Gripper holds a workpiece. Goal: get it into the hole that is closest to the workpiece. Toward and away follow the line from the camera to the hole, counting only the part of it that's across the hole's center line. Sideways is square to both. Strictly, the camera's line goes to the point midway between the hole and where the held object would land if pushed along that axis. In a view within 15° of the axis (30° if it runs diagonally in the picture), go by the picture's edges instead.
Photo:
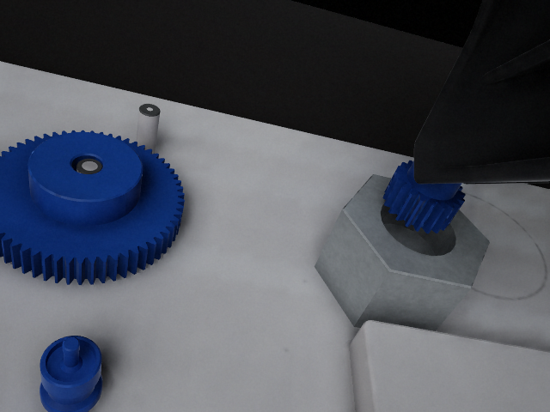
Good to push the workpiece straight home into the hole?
No. Move the workpiece 3.4 mm to the right. Then slide it straight in.
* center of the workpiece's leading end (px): (415, 208)
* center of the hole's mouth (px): (418, 225)
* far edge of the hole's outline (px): (430, 206)
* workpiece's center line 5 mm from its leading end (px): (422, 196)
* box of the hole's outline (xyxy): [380, 197, 455, 255]
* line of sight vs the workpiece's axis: 56°
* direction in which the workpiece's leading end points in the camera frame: [-0.25, 0.72, 0.64]
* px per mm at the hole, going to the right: 3.2
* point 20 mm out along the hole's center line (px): (448, 178)
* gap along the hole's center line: 4.4 mm
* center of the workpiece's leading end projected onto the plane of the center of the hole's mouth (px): (409, 217)
